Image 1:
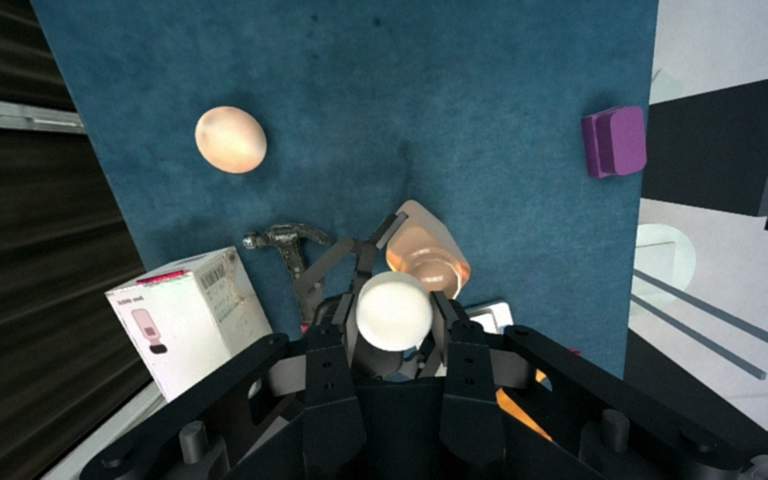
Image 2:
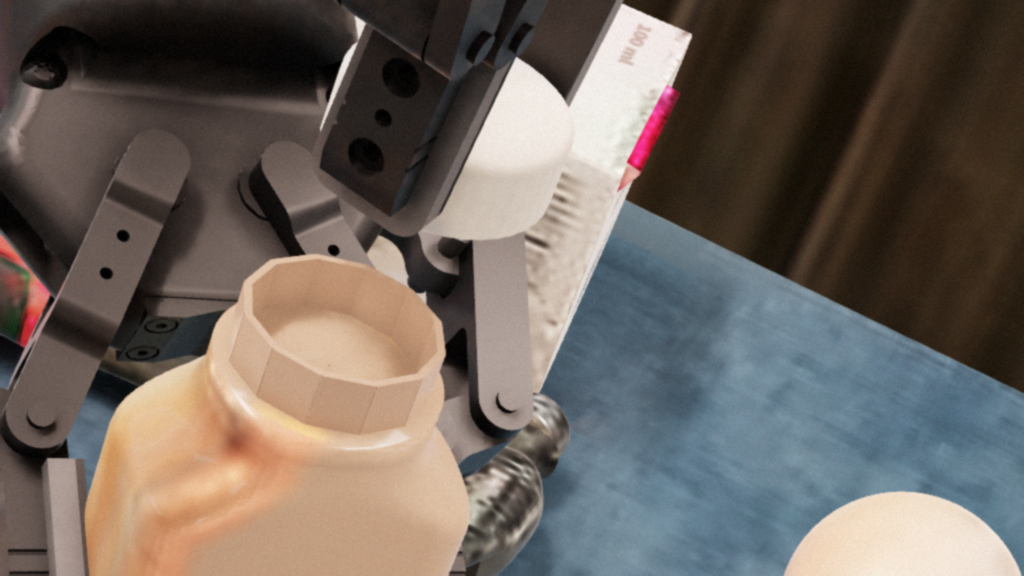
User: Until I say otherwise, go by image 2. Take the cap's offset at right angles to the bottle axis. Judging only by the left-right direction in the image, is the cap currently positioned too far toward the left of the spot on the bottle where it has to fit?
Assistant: No

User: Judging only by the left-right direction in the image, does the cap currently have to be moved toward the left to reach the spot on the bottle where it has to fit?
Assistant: Yes

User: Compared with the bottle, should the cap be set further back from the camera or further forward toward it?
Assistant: Further forward

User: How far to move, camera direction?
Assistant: 24 mm toward the camera.

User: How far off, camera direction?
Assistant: 24 mm too far from the camera.

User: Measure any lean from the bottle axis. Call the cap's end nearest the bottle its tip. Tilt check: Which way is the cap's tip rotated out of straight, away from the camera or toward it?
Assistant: The tip is rotated 3° away from the camera.

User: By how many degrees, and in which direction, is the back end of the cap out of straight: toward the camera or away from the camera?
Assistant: 3°, toward the camera

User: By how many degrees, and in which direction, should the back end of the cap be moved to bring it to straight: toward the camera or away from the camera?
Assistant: 3°, away from the camera
